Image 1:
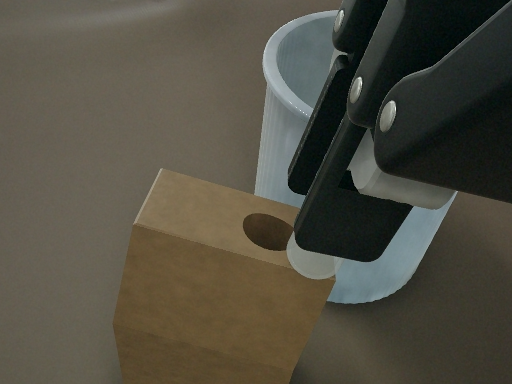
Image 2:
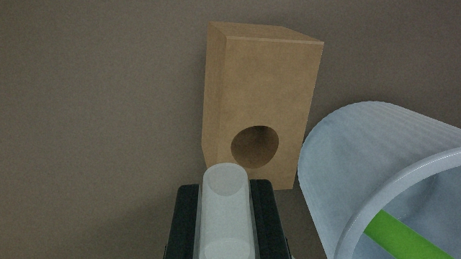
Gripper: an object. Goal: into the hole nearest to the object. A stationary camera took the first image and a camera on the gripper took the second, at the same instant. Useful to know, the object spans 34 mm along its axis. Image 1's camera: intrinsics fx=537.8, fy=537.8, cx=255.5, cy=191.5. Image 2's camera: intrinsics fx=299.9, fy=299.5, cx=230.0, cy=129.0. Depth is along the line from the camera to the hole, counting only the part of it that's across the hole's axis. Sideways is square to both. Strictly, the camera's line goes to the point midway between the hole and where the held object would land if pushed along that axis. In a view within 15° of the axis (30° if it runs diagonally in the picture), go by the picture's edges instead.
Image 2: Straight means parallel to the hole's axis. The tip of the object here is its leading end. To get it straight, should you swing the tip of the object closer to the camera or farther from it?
closer
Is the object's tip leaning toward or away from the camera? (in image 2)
It's leaning away from the camera.
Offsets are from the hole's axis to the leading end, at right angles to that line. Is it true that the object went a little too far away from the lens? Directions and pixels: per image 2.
Yes
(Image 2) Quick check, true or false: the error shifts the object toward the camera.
False
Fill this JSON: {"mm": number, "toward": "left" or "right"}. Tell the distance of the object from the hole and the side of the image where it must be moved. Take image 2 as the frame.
{"mm": 14, "toward": "right"}
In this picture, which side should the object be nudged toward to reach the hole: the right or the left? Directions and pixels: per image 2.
It should be nudged toward the right.
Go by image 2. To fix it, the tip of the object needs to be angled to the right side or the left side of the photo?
It needs to be angled to the left side.
